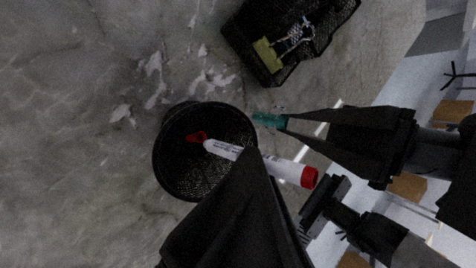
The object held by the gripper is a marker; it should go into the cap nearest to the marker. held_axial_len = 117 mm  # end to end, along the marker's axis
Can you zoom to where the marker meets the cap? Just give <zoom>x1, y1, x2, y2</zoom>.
<zoom>140, 100, 240, 200</zoom>
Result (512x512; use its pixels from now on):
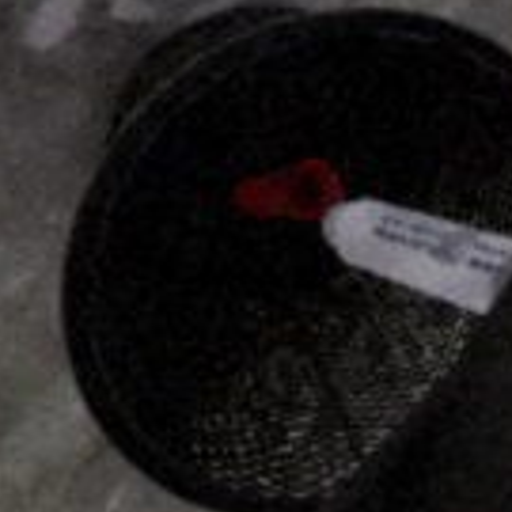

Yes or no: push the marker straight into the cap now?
No. Tilt the marker's back end 13° up in the image, pivoting on its leading end. Shift the marker 7.0 mm up in the image and 5.6 mm away from the camera. Then slide it straight in.
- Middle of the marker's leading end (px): [321, 218]
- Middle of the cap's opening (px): [315, 188]
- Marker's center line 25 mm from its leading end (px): [391, 241]
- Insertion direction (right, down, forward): [-0.70, 0.09, 0.71]
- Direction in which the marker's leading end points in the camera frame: [-0.73, -0.14, 0.67]
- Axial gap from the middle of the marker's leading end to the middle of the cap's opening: 10.5 mm
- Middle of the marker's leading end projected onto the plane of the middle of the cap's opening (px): [297, 220]
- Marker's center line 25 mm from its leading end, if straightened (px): [387, 212]
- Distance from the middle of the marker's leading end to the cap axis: 8.9 mm
